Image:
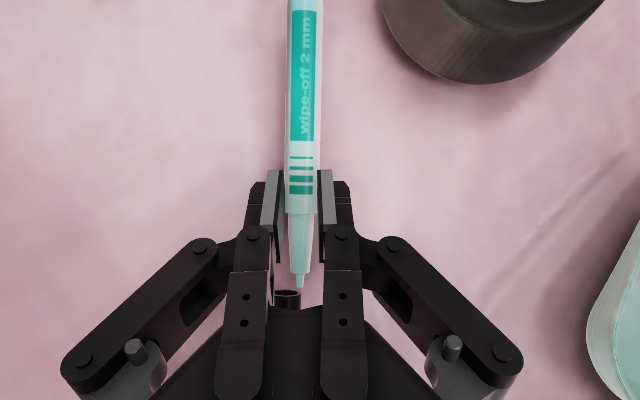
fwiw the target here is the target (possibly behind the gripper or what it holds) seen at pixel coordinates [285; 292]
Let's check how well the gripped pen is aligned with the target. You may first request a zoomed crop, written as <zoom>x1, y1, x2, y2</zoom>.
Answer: <zoom>250, 220, 350, 320</zoom>
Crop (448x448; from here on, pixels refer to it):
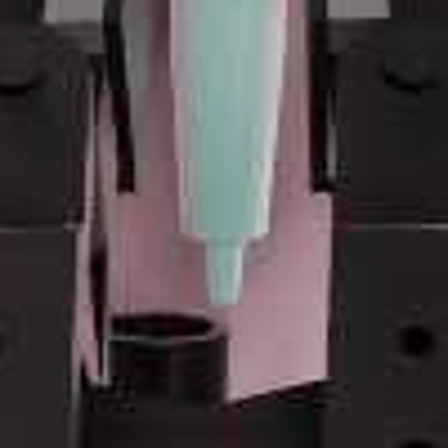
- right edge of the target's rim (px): (213, 327)
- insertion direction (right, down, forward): [-0.03, 1.00, 0.01]
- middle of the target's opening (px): (158, 326)
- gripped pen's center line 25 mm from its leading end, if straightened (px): (230, 72)
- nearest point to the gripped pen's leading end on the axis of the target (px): (159, 293)
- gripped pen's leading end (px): (222, 304)
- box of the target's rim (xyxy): [102, 314, 213, 339]
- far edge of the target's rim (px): (159, 314)

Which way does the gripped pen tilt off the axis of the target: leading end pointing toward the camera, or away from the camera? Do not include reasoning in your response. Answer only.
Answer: away
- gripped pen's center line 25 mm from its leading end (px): (227, 75)
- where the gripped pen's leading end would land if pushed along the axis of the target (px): (221, 337)

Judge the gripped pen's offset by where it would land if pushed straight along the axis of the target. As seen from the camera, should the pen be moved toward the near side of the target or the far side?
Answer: far

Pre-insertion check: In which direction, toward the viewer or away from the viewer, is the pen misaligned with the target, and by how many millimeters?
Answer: Toward the viewer, 4.9 mm
